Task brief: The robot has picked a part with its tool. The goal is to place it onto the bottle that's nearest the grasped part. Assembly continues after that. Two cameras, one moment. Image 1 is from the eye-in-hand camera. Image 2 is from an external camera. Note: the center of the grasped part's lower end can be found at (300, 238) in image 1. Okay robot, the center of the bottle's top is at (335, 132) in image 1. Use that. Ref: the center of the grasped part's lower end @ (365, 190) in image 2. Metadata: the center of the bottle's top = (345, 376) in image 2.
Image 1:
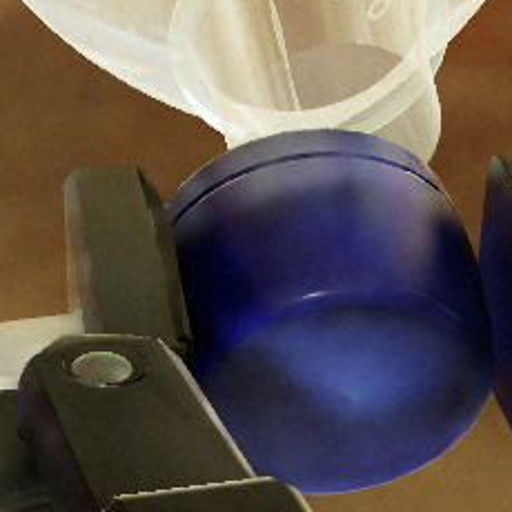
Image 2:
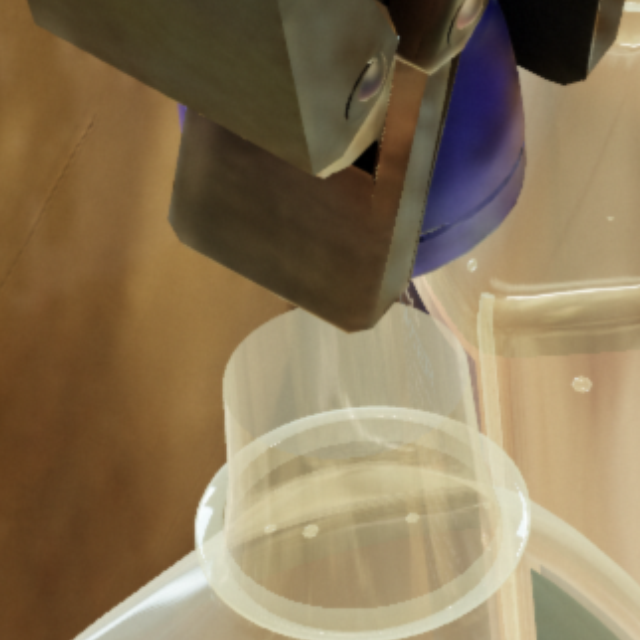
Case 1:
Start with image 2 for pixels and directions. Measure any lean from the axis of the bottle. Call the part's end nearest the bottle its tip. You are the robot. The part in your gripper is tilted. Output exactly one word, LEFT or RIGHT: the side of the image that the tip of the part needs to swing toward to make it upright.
LEFT
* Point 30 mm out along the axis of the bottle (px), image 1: (386, 321)
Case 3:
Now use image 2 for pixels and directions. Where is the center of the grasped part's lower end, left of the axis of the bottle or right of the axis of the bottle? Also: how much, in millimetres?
3.7 mm right
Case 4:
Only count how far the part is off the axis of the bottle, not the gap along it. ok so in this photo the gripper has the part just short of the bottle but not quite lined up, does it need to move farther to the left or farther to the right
farther to the left
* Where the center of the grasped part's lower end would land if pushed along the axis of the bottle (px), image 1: (276, 132)
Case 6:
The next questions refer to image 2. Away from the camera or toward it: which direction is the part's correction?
Toward the camera.
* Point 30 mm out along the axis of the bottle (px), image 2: (317, 125)
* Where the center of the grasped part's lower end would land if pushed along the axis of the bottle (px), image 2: (381, 336)
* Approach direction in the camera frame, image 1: [-0.01, -0.62, 0.78]
